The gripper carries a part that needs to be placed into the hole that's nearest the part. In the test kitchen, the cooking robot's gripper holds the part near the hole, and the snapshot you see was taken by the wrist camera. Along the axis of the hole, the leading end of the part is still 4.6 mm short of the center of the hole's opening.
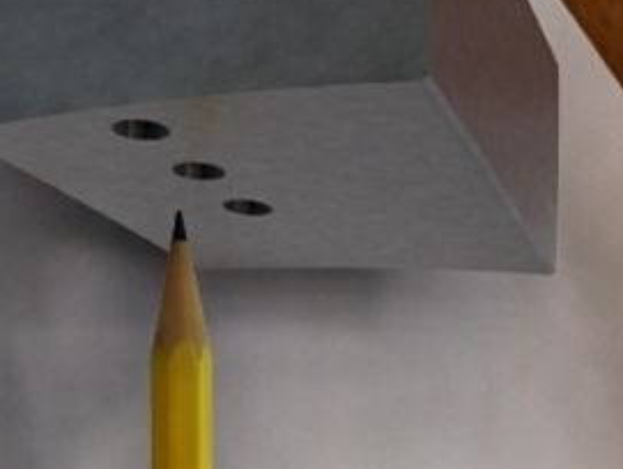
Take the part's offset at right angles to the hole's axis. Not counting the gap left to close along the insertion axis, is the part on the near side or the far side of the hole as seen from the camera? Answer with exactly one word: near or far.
far

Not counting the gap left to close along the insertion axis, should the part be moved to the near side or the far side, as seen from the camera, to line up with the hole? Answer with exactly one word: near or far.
near

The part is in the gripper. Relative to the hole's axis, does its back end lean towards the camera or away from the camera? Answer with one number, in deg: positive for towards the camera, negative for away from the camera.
-7

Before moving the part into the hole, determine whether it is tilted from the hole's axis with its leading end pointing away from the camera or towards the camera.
towards

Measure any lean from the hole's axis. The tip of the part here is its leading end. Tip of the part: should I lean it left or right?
Right.

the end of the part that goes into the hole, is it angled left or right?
left

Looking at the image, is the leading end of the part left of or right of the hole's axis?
left

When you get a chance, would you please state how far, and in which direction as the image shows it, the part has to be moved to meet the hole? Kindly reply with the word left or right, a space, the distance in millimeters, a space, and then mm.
right 2 mm
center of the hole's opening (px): (198, 171)
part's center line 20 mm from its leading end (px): (181, 361)
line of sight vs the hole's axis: 70°
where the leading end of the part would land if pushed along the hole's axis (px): (181, 177)
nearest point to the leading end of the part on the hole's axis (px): (196, 204)
